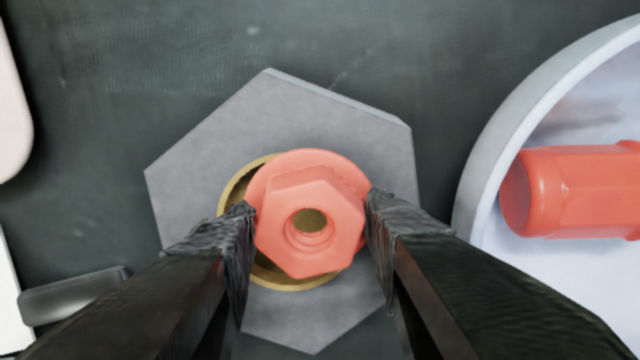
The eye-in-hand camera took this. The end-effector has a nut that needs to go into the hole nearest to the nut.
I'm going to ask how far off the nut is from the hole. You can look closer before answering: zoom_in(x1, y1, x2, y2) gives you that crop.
zoom_in(130, 20, 410, 300)
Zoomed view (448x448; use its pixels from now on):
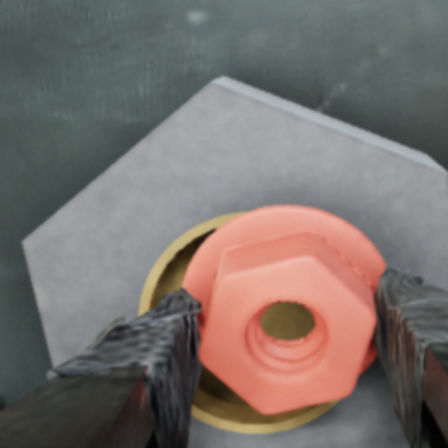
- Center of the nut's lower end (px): (287, 303)
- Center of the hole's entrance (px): (255, 326)
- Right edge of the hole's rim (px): (361, 335)
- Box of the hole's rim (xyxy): [148, 221, 361, 424]
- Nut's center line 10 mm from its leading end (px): (287, 331)
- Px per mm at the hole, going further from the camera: 5.3
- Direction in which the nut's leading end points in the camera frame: [-0.01, -0.36, 0.93]
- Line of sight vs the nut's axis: 25°
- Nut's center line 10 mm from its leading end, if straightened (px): (287, 323)
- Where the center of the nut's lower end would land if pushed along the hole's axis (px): (288, 285)

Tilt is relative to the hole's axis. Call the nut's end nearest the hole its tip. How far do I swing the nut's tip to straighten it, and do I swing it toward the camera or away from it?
7°, away from the camera

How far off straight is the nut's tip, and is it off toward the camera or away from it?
7°, toward the camera

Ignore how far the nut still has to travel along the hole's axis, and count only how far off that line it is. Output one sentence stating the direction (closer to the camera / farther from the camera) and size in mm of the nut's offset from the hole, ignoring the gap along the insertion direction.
The nut is 8.1 mm closer to the camera.

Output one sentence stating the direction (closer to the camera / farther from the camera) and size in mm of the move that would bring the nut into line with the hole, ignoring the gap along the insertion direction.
Move it 8.1 mm farther from the camera.
